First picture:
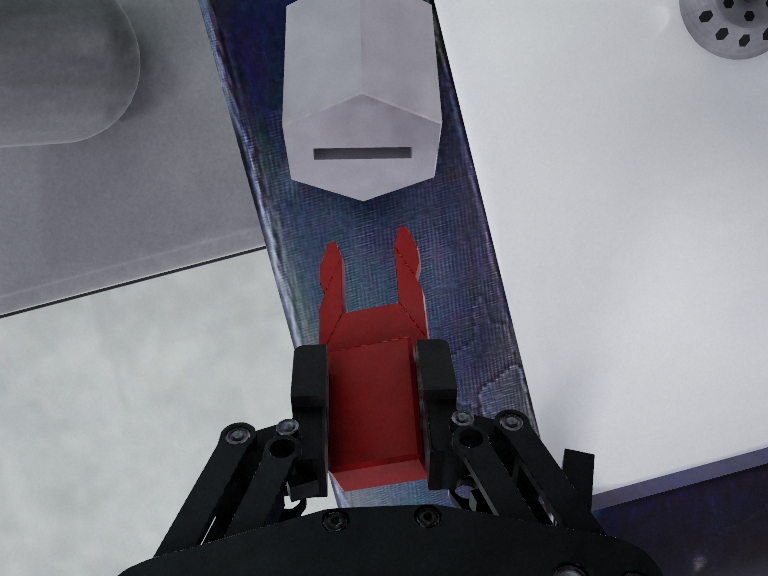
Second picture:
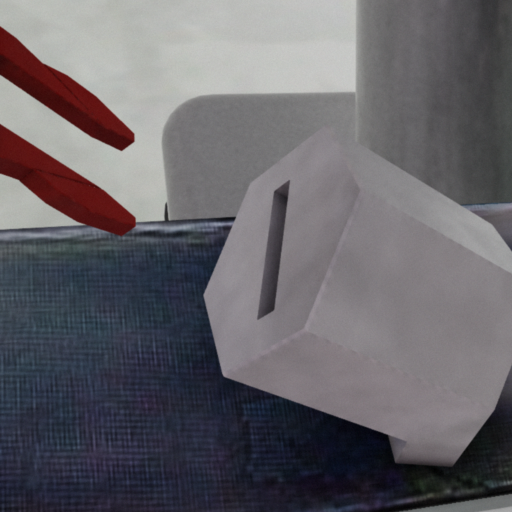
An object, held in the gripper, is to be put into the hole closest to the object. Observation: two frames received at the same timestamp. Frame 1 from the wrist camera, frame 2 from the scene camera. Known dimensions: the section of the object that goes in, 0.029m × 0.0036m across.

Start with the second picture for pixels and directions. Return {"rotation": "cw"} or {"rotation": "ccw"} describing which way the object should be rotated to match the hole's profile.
{"rotation": "cw"}
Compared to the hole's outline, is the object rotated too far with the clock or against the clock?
against
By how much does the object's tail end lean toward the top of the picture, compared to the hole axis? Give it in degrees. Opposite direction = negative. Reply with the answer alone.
8
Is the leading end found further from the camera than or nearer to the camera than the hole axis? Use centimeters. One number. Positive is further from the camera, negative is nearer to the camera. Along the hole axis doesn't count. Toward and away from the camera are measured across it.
-0.04
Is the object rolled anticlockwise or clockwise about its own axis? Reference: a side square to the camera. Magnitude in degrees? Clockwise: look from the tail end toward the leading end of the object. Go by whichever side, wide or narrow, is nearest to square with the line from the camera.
clockwise, 36°
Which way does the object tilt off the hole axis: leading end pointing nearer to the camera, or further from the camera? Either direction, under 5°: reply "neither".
further
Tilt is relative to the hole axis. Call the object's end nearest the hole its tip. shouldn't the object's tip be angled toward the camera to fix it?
yes
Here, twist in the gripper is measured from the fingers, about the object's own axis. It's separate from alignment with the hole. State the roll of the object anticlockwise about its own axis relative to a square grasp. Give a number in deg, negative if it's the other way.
15
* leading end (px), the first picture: (368, 238)
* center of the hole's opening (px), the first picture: (362, 153)
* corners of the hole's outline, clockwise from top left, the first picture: (312, 148), (412, 146), (411, 158), (313, 159)
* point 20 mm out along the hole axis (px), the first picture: (364, 206)
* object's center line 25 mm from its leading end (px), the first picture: (371, 303)
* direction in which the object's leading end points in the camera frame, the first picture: [-0.05, -0.76, 0.65]
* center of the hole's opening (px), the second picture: (274, 247)
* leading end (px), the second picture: (128, 183)
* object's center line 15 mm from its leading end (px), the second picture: (56, 135)
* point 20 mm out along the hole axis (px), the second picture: (185, 205)
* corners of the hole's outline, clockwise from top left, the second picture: (274, 191), (290, 179), (274, 310), (257, 320)
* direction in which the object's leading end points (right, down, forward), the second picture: [0.52, 0.40, 0.76]
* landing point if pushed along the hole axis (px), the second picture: (273, 251)
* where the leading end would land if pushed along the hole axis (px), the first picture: (365, 153)
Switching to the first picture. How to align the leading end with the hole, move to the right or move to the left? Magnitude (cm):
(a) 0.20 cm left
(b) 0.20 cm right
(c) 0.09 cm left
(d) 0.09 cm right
c
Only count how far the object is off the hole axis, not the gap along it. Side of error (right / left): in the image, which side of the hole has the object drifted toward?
Right
